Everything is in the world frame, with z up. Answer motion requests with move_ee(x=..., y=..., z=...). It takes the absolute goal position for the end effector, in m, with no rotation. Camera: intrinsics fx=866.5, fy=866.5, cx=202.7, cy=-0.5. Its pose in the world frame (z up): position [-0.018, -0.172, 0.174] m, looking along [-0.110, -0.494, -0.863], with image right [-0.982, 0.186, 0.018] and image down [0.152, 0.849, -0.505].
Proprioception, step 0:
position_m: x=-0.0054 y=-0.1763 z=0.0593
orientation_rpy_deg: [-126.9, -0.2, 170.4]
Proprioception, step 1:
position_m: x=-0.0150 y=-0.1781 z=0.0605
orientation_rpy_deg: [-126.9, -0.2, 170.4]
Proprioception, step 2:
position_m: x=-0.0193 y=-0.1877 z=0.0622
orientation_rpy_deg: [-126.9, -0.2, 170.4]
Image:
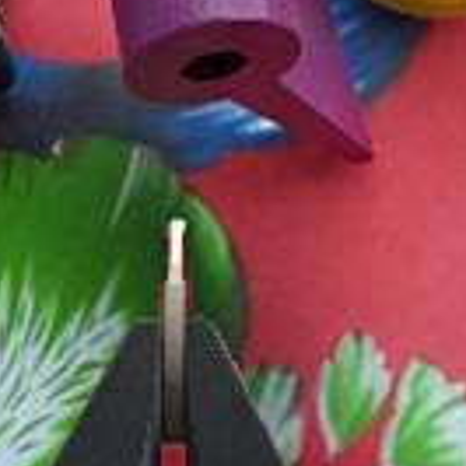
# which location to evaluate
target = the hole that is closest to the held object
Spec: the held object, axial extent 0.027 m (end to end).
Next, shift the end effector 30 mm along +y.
move_ee(x=-0.0193, y=-0.1577, z=0.0622)
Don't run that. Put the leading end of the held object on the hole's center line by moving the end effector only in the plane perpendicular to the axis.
move_ee(x=-0.0284, y=-0.1877, z=0.0647)
